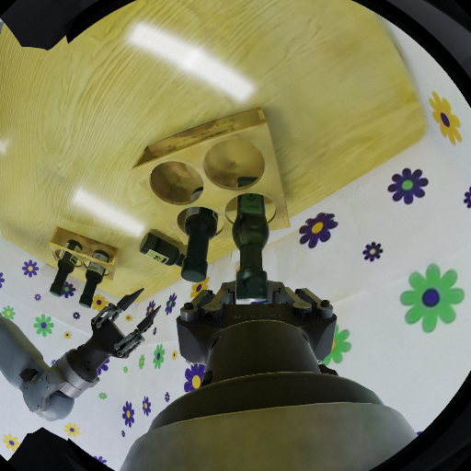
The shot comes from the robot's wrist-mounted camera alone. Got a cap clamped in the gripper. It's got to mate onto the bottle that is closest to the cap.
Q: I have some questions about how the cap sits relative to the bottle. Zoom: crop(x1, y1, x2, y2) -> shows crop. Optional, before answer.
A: crop(200, 230, 300, 330)
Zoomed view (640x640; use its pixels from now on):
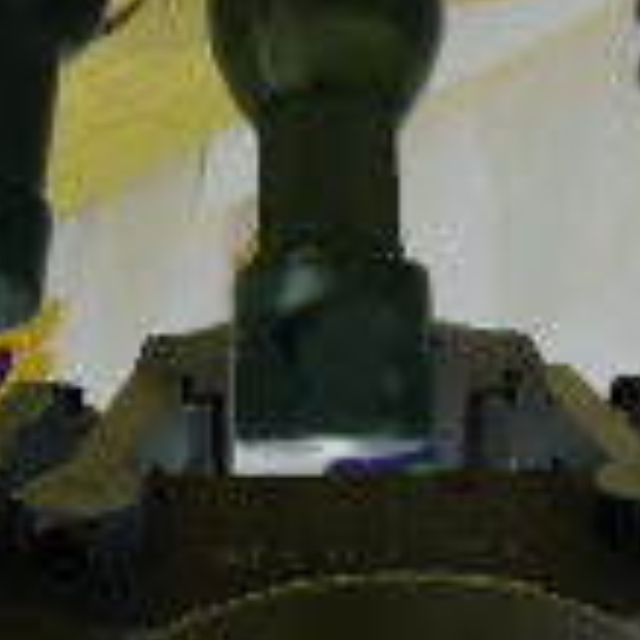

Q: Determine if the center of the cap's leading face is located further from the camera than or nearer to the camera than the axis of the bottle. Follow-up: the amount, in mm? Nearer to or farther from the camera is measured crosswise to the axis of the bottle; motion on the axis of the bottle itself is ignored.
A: Nearer, 15 mm

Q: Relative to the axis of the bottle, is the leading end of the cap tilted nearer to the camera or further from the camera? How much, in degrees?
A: Nearer, 15.5°

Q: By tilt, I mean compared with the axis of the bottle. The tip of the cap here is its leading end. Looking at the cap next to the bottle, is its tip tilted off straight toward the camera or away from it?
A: Its tip is tilted off toward the camera.

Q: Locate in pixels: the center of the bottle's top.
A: (332, 258)

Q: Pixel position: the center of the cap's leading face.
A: (331, 269)

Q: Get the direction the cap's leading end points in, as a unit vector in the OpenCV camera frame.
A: [0.01, -0.92, 0.40]

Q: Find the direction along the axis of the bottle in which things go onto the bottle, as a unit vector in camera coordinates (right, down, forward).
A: [0.02, -0.78, 0.63]

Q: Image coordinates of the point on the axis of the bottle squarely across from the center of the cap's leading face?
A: (334, 314)

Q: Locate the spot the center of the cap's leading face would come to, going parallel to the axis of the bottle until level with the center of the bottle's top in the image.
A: (330, 212)
